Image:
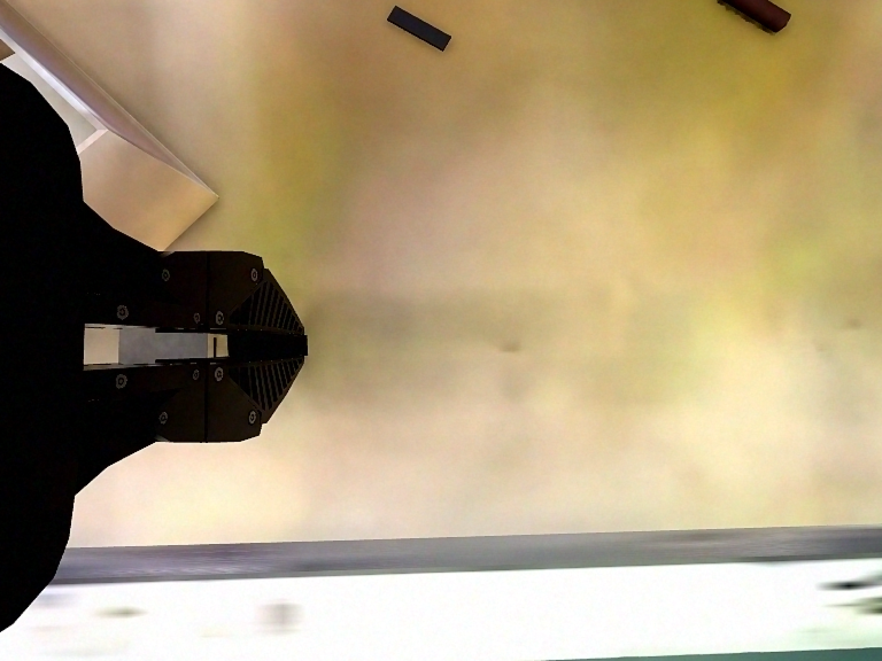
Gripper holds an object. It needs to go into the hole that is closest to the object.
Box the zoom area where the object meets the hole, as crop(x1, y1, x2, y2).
crop(190, 280, 310, 400)
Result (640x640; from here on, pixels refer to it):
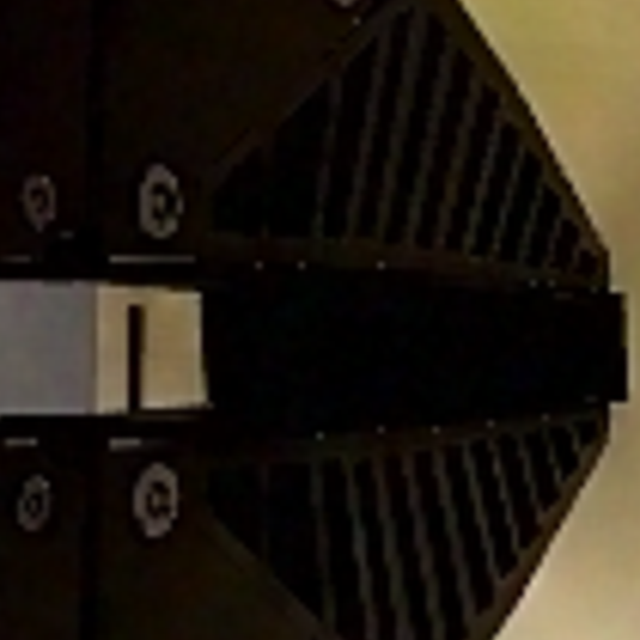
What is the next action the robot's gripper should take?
Roll the object 10.8° clockwise, as seen from its tail end. Move the object 3 mm toward the bottom of the picture and 2 mm nearer to the camera. Then slide it straight in.
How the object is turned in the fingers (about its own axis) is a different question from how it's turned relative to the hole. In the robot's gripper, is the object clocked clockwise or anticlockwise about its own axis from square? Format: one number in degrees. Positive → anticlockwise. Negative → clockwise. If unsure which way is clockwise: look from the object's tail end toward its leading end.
9.3
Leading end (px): (204, 347)
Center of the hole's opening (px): (134, 377)
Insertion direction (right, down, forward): [-1.00, 0.02, -0.02]
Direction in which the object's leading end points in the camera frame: [-1.00, 0.00, -0.01]
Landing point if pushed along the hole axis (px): (148, 348)
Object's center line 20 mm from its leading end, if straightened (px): (428, 342)
